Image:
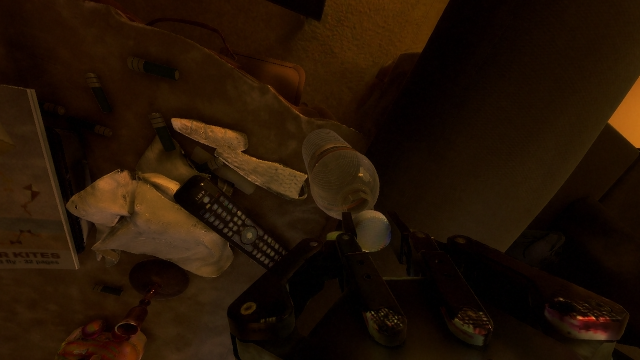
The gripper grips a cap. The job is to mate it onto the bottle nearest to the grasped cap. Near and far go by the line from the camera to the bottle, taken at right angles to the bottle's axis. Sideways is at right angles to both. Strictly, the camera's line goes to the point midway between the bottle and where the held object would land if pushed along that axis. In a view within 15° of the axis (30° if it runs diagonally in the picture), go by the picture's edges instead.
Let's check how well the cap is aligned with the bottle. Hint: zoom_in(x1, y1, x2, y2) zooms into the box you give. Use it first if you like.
zoom_in(340, 180, 440, 280)
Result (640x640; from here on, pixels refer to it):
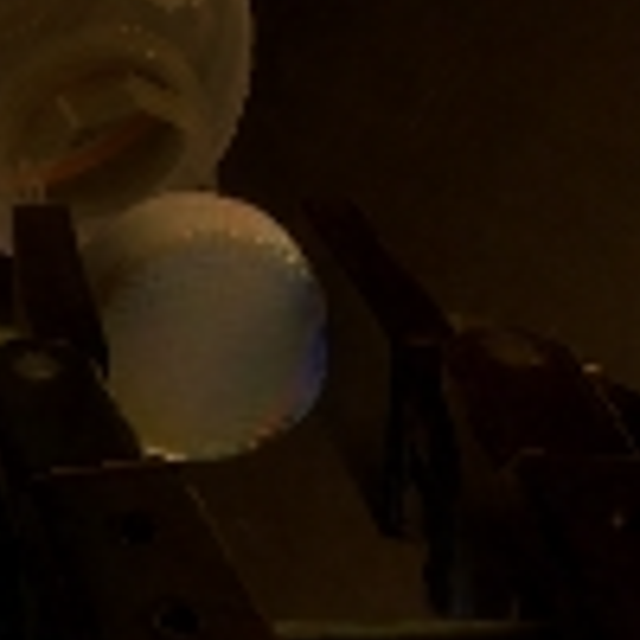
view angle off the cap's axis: 29 degrees

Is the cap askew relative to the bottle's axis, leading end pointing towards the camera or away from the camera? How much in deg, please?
away, 12 degrees

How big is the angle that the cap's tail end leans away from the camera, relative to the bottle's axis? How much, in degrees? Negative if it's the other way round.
-12
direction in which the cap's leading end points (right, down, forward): [0.02, -0.26, 0.97]
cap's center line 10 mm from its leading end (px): (204, 349)
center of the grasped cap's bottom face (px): (187, 307)

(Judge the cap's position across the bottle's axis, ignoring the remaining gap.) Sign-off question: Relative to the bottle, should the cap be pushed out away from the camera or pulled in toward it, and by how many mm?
In toward the camera, 12 mm
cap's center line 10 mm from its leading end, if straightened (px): (219, 359)
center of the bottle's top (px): (126, 187)
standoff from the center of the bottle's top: 10 mm
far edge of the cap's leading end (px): (243, 403)
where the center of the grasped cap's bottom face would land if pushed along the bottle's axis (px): (159, 262)
